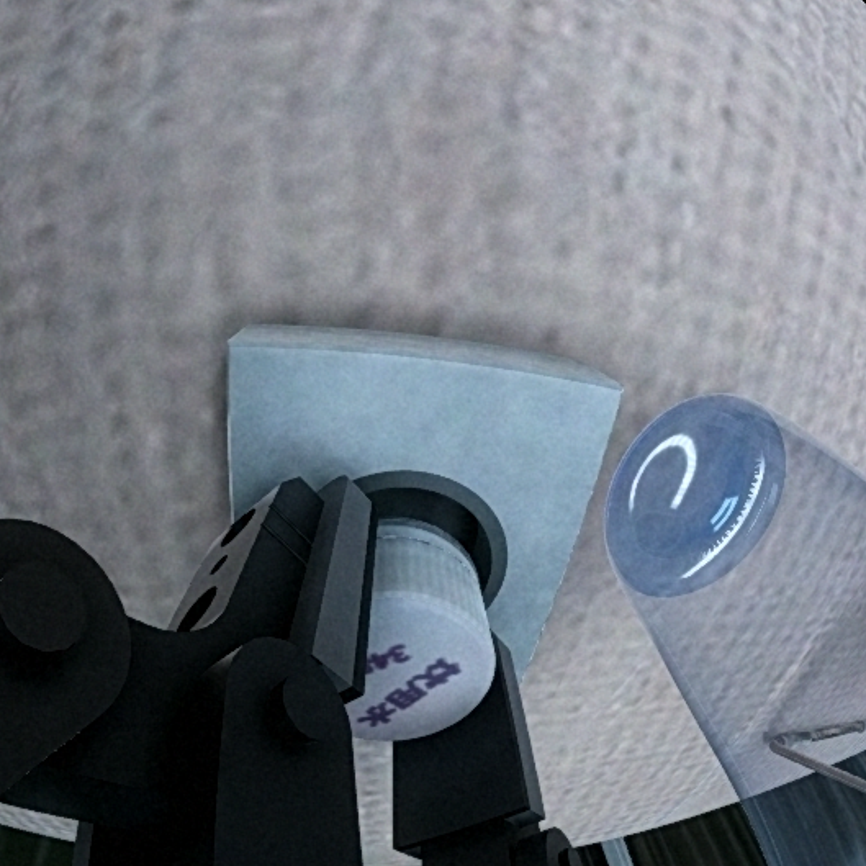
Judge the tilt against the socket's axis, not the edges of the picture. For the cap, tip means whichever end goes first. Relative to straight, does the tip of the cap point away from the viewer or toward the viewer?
away
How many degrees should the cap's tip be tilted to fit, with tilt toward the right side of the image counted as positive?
-3°
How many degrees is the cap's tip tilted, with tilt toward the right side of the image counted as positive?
3°
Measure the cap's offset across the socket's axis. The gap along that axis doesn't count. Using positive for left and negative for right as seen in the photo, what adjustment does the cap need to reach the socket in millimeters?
-2.4 mm
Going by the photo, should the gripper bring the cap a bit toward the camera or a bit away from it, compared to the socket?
A bit toward the camera, 1.8 mm.
